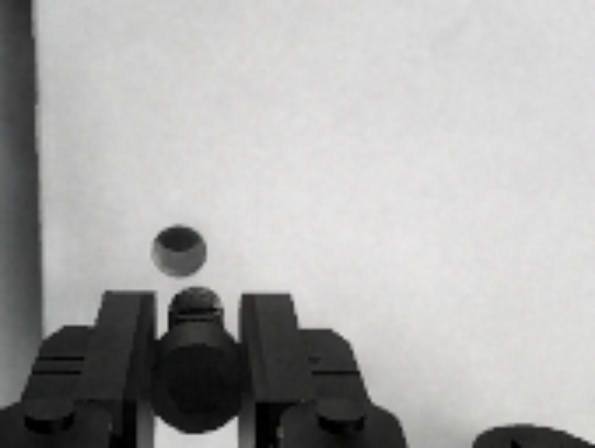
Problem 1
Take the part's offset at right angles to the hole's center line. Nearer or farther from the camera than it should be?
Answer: farther
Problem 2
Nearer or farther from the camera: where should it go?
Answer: nearer
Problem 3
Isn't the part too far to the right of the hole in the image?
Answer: Yes
